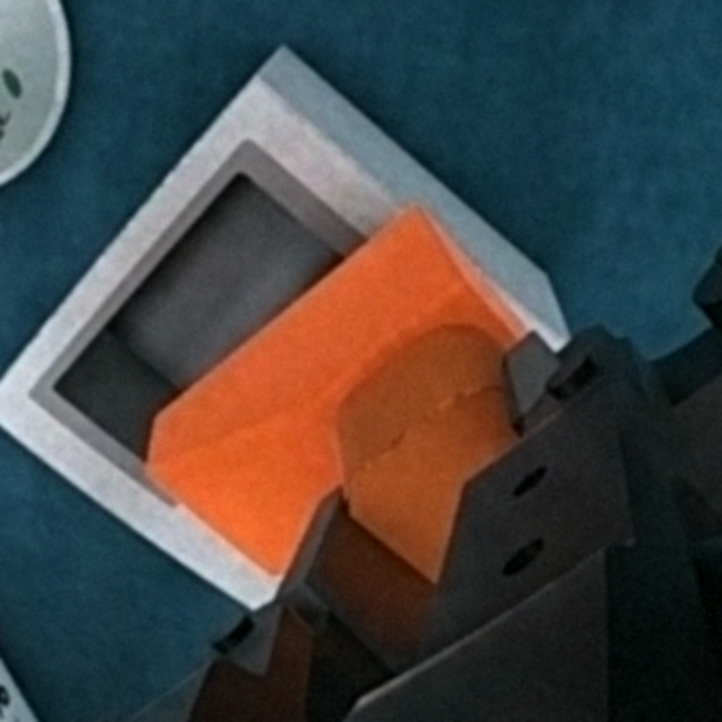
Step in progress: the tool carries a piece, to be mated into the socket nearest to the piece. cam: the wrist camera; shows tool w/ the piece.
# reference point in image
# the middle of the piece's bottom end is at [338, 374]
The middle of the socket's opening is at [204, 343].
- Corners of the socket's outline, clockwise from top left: [239, 168], [380, 287], [177, 487], [49, 388]
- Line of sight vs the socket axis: 30°
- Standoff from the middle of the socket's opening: 14.8 mm
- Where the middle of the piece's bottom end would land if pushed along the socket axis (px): [342, 339]
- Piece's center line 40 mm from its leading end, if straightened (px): [320, 504]
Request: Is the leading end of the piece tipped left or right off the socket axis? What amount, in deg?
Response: Left, 8°
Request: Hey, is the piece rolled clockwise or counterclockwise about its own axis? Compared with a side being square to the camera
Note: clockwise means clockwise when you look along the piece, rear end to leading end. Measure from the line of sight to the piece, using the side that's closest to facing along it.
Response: Counterclockwise
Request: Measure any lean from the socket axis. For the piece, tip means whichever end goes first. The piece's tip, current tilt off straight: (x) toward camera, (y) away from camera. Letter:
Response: y
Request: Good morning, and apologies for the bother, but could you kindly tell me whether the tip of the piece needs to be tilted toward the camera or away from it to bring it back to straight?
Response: Toward
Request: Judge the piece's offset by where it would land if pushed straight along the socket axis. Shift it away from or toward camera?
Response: Away
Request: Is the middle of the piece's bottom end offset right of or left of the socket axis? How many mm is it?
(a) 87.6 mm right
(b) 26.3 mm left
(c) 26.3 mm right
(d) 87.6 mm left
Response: c
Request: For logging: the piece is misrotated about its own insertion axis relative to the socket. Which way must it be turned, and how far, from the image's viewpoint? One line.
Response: counterclockwise 8 degrees
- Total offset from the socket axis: 28.1 mm
